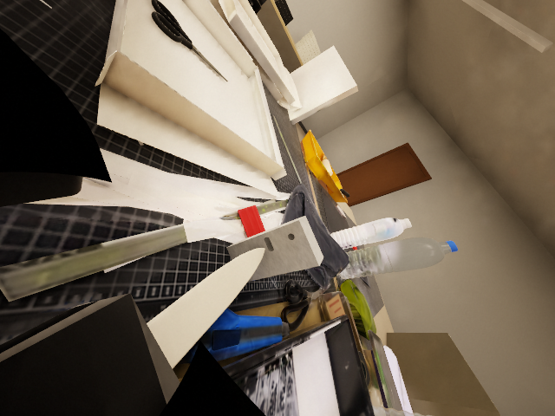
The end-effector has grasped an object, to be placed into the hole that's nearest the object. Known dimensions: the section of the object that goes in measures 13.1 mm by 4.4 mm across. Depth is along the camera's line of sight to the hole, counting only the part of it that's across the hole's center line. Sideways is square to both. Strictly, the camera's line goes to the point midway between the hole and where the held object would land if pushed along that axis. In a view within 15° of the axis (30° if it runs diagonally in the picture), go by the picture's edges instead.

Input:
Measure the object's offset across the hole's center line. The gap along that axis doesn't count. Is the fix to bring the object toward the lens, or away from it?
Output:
Toward the lens, 5 mm.
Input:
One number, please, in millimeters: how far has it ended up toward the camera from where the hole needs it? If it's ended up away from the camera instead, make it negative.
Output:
-5 mm
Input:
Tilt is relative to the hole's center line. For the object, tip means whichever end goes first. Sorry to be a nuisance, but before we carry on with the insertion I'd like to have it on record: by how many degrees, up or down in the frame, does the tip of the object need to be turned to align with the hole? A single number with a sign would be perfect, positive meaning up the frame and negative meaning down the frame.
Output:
-4°
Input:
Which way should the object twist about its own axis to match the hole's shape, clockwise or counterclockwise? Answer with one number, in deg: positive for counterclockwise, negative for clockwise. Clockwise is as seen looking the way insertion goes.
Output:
-2
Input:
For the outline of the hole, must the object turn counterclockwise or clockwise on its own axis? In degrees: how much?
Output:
Clockwise, 2°
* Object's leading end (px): (263, 248)
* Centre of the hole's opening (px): (268, 244)
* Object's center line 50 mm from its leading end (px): (231, 278)
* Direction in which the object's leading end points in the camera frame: [0.42, -0.24, 0.87]
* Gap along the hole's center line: 4 mm
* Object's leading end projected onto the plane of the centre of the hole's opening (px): (265, 247)
